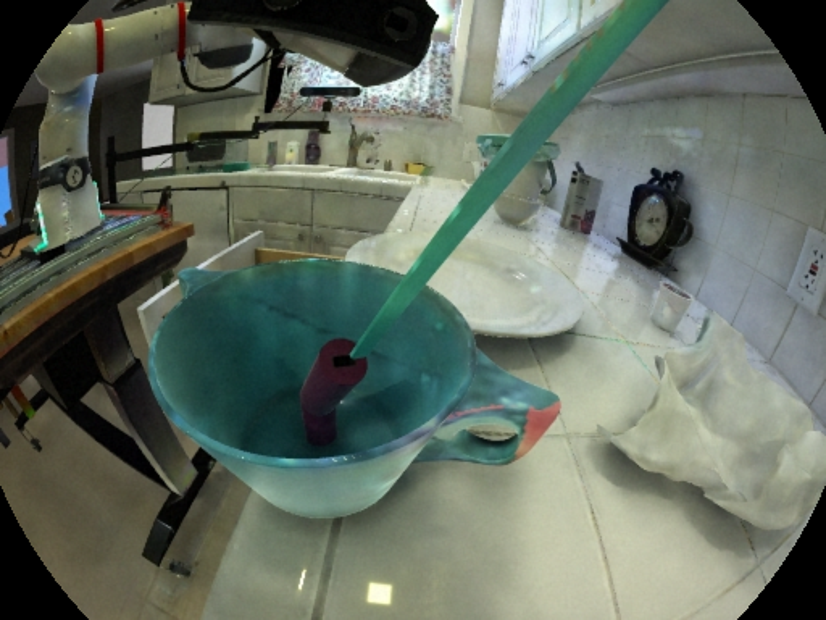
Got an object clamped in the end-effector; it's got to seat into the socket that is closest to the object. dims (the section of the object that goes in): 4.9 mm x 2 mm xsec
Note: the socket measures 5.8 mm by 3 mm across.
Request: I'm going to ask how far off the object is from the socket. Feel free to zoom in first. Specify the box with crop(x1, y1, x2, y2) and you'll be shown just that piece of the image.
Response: crop(290, 260, 460, 430)
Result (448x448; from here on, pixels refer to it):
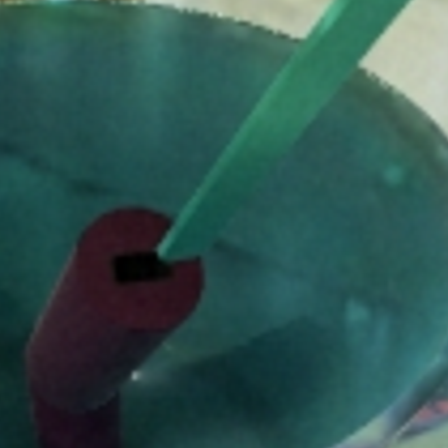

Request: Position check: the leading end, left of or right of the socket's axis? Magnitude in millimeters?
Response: right, 1.8 mm

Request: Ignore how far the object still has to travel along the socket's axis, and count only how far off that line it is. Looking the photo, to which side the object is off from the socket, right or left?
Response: Right

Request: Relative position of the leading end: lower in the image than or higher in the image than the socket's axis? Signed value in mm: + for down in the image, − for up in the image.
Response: 1.2

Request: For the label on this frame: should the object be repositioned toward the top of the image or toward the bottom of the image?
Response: Top

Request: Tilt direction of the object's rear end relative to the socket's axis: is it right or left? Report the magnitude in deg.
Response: 0 degrees
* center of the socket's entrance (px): (141, 267)
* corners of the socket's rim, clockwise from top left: (111, 256), (164, 251), (171, 277), (118, 283)
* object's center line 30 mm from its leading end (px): (324, 74)
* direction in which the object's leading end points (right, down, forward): [-0.46, 0.51, 0.73]
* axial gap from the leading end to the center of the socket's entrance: 7.3 mm
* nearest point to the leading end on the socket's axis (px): (162, 237)
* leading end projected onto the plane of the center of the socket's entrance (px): (156, 281)
